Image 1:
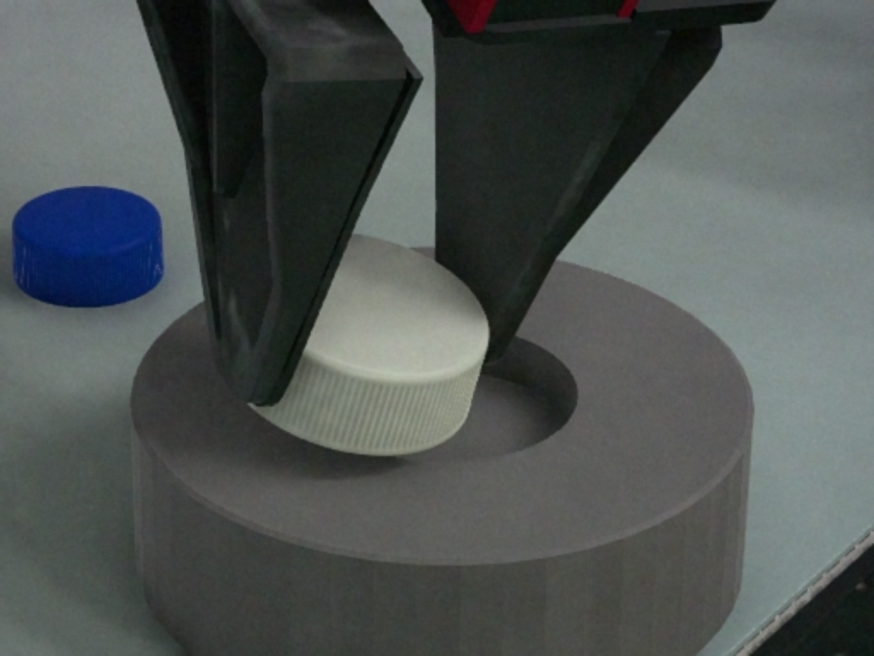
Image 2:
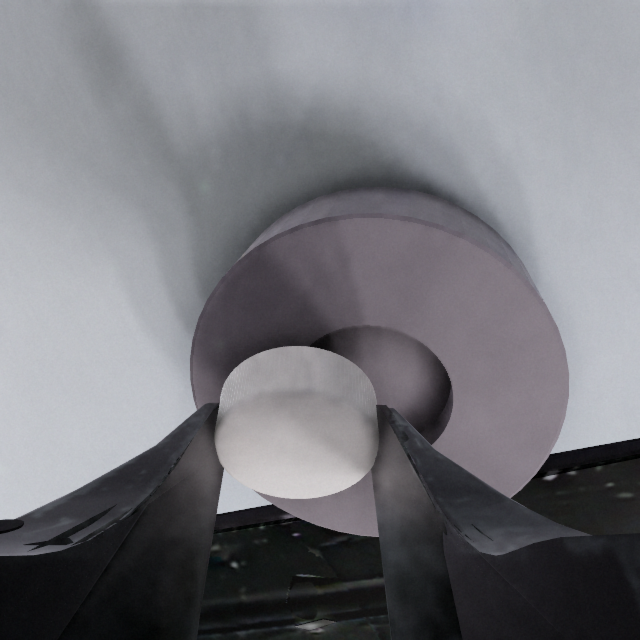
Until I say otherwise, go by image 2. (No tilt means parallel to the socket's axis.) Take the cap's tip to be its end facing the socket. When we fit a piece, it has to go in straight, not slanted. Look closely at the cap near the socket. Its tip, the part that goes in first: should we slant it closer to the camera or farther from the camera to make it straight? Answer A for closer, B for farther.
B

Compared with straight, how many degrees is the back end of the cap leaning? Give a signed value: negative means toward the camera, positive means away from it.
+10°

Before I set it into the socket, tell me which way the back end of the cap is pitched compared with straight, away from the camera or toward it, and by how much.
Away from the camera by 10°

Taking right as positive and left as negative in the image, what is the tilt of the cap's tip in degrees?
-10°

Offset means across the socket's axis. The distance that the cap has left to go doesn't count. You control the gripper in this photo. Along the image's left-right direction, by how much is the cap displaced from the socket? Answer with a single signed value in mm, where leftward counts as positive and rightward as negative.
+18.9 mm

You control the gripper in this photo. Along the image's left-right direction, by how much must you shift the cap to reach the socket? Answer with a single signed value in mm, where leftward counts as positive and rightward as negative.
-18.9 mm

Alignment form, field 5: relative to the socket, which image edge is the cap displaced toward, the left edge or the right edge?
Left edge
